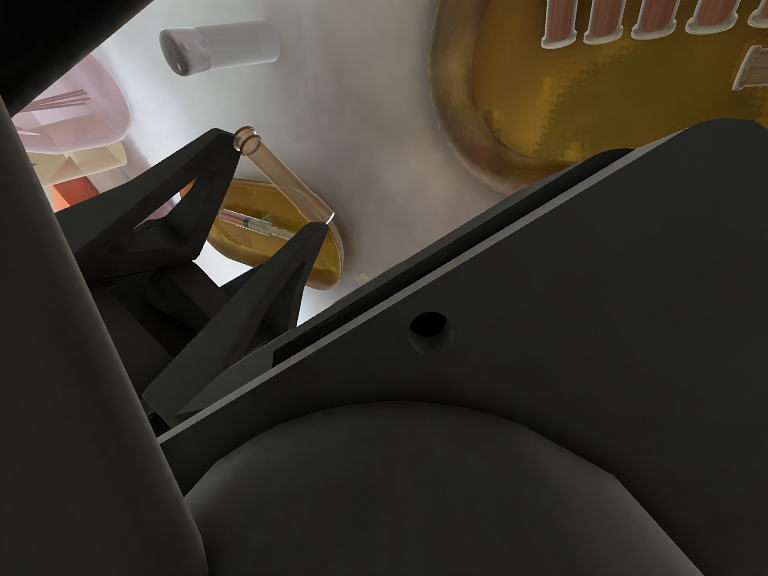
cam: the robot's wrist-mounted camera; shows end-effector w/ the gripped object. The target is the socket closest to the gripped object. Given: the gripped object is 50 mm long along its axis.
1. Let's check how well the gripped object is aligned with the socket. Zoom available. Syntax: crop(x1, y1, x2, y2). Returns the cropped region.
crop(290, 190, 390, 290)
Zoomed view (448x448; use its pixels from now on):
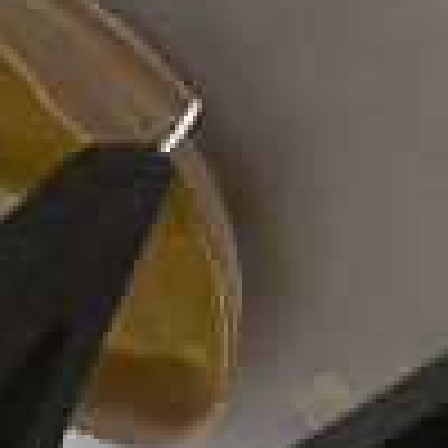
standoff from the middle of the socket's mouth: 22.0 mm

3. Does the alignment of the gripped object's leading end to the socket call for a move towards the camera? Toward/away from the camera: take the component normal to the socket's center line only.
yes
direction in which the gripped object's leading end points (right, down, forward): [-0.52, -0.85, -0.09]
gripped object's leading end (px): (310, 381)
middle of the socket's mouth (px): (156, 138)

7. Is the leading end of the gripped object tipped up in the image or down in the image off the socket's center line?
up

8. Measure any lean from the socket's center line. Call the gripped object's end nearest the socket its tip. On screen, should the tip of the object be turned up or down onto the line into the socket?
down
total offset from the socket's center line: 11.4 mm
